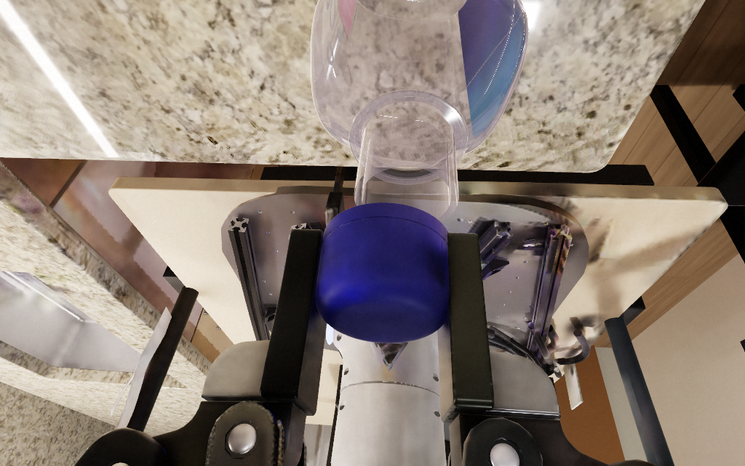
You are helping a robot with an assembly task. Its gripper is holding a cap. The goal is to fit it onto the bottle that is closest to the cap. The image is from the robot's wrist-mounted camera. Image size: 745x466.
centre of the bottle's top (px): (405, 199)
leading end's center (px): (386, 243)
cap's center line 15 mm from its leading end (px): (383, 299)
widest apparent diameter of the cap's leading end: 127 px
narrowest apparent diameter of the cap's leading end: 74 px
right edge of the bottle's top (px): (458, 202)
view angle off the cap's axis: 55°
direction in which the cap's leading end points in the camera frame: [0.07, -0.80, 0.60]
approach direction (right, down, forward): [0.07, -0.80, 0.60]
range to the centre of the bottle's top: 9.6 cm
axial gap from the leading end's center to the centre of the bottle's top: 9.0 mm
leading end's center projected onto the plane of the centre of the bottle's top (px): (388, 214)
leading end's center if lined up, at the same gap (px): (404, 229)
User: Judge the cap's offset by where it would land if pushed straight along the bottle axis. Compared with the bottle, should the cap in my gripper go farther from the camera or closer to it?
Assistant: It should go closer to the camera.
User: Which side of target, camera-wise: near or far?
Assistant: Far.
